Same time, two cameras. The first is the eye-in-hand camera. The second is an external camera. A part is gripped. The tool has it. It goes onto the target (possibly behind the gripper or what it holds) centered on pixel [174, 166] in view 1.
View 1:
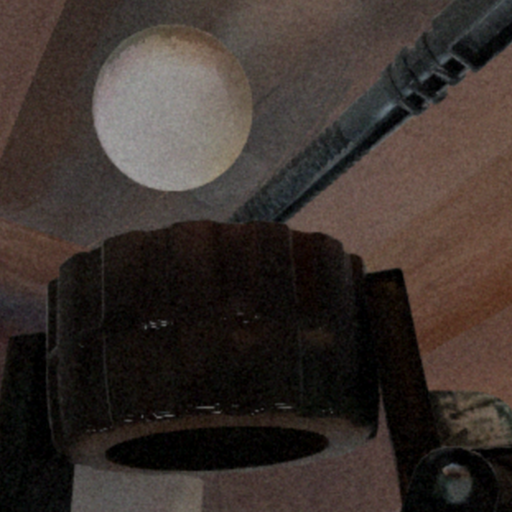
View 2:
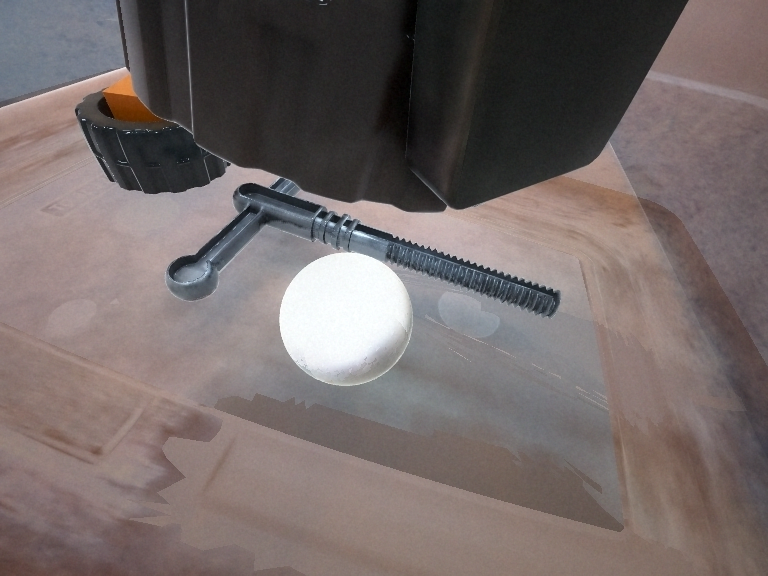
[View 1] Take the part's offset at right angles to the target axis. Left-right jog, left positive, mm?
5.6 mm
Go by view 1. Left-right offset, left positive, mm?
-5.6 mm
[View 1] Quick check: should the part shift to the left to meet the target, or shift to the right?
It should shift to the left.
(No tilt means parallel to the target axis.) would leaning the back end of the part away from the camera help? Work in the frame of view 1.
no
